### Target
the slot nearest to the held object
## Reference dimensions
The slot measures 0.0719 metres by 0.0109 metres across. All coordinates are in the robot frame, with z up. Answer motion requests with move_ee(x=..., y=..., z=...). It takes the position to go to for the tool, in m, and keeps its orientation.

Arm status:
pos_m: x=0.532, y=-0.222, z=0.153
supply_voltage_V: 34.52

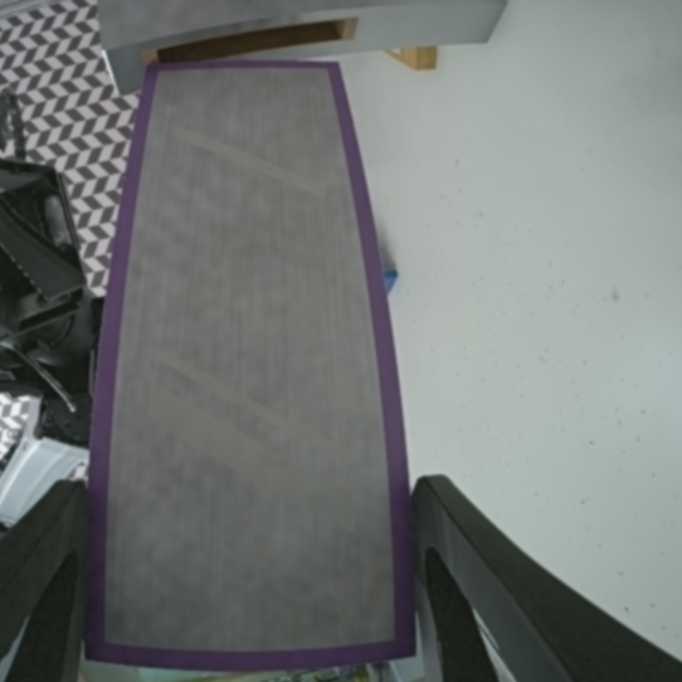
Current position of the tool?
x=0.532, y=-0.222, z=0.153
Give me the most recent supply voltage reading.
34.52 V
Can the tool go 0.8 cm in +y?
move_ee(x=0.532, y=-0.214, z=0.153)
